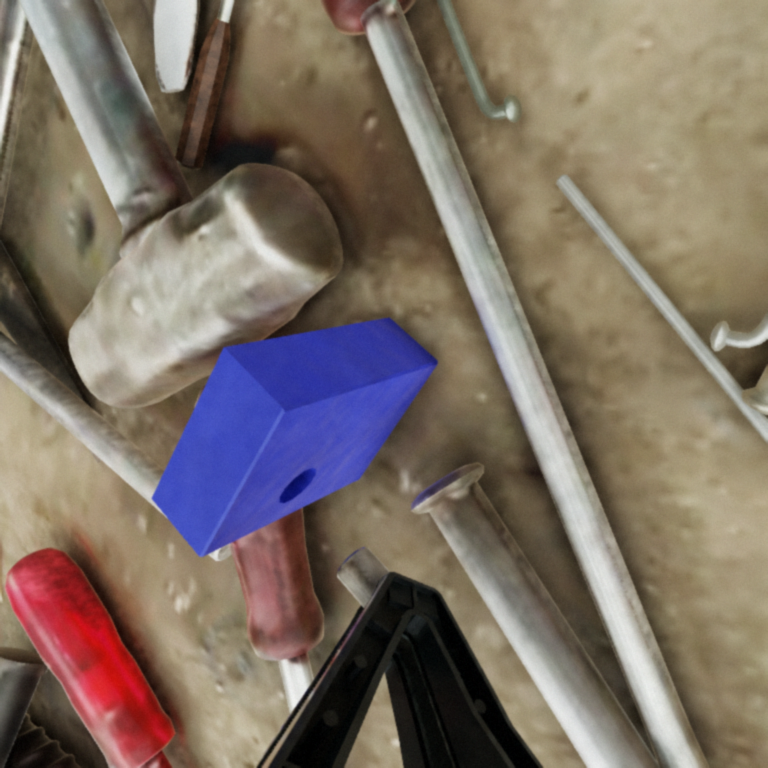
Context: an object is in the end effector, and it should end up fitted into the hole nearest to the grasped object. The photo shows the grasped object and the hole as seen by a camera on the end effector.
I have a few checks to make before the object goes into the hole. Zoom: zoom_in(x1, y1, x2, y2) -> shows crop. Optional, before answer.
zoom_in(190, 430, 390, 630)
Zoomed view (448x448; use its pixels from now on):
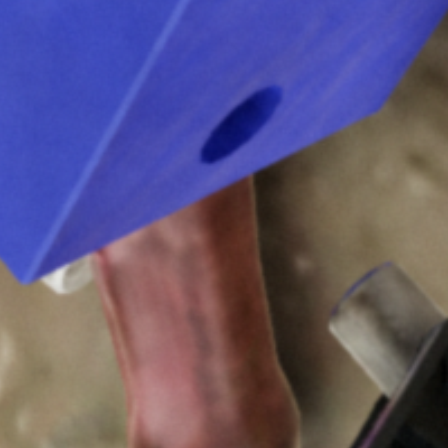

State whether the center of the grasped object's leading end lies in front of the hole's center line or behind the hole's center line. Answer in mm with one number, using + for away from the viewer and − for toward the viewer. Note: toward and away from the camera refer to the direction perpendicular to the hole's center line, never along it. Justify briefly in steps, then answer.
Leading end at [361, 291], hole at [242, 124]
Gap along the axis ≈ 21.9 mm
Pushed straight in, it lands at [228, 147]
Its miss has a component of 6.9 px away from the viewer
Scale that way ≈ 2.76 px/mm
Offset = 6.9 / 2.76 = 2.5 mm
Final answer: 2.5

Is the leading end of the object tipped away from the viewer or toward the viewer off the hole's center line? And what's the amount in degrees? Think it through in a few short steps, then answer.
If it were straight, the object would be seen about 79° from end-on
It's seen about 76° from end-on
Its tail end leans 79 - 76 = 3° toward the viewer, so its leading end points away from the viewer
Final answer: Away, 3°

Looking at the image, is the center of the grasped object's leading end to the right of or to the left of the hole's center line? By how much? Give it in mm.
Left, 2.8 mm
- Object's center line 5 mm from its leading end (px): [392, 327]
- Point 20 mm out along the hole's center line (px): [364, 256]
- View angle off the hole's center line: 72°
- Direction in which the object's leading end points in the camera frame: [-0.66, -0.64, 0.39]
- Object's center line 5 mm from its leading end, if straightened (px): [393, 326]
